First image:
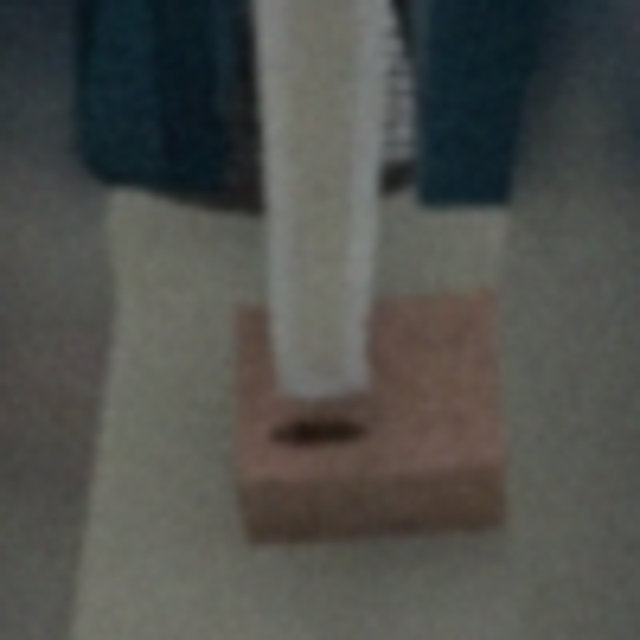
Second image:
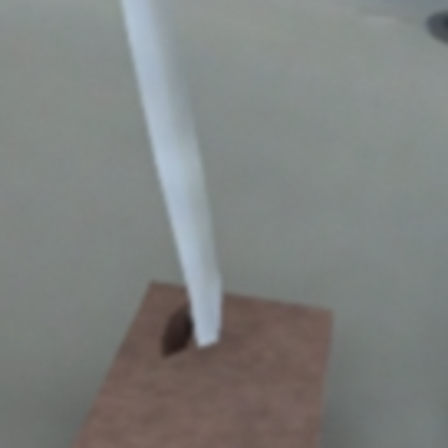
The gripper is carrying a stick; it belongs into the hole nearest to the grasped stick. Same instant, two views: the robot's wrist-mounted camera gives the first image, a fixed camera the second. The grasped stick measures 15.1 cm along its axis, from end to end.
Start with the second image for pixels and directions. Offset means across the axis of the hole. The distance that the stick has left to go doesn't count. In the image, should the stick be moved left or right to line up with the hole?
Left
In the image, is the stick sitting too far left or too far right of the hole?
Right
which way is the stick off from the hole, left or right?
right
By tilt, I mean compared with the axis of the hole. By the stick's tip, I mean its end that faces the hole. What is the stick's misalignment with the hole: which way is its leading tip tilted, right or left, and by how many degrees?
Right, 10 degrees
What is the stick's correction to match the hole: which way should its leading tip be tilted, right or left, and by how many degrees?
Left, 10 degrees
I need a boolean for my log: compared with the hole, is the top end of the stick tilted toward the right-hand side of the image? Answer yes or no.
no
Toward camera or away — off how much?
1.7 mm toward the camera.
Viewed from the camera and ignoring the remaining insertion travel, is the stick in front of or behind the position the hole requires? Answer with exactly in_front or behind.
in_front
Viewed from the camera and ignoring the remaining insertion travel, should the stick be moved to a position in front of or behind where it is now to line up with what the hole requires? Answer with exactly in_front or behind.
behind
